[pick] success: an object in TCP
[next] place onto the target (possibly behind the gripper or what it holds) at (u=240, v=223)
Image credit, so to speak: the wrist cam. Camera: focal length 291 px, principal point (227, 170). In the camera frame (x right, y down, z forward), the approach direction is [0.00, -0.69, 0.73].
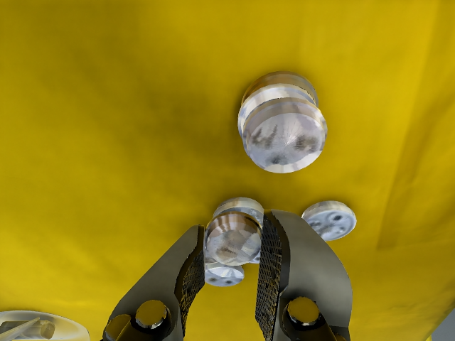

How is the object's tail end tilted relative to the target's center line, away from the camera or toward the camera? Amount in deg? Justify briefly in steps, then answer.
Leading end at (233, 235)
10 mm back along its center line: (234, 250)
If it were straight, that would be at (233, 255)
The difference has a component of 4.2 px toward the camera
At about 1.28 px/mm, that's 4.2 / 1.28 = 3.3 mm
Its tail end leans asin(3.3 / 10) = 19° that way, so its leading end points away from the camera
Final answer: toward, 19°

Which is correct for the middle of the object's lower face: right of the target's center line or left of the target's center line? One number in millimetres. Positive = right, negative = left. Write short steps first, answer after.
Leading end at (233, 235), target at (240, 223)
Gap along the axis ≈ 8.4 mm
Pushed straight on, it lands at (233, 219)
Its miss has a component of 6.7 px left
Scale that way ≈ 2.14 px/mm
Offset = 6.7 / 2.14 = 3.1 mm
Final answer: -3.1

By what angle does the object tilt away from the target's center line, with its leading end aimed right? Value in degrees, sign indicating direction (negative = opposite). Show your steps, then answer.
Leading end at (233, 235)
10 mm back along its center line: (234, 250)
If it were straight, that would be at (233, 255)
The difference has a component of 0.5 px right
At about 2.41 px/mm, that's 0.5 / 2.41 = 0.2 mm
Its tail end leans asin(0.2 / 10) = 1° that way, so its leading end points left
Final answer: -1

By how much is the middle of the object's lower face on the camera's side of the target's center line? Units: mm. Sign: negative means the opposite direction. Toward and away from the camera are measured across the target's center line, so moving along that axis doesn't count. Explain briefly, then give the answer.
Leading end at (233, 235), target at (240, 223)
Gap along the axis ≈ 8.4 mm
Pushed straight on, it lands at (233, 219)
Its miss has a component of 3.8 px toward the camera
Scale that way ≈ 1.29 px/mm
Offset = 3.8 / 1.29 = 2.9 mm
Final answer: +2.9

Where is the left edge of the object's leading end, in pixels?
(204, 236)

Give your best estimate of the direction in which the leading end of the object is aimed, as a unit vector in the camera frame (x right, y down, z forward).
[-0.01, -0.41, 0.91]

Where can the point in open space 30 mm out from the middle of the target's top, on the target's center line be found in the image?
(242, 285)

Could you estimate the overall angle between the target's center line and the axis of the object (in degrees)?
19°
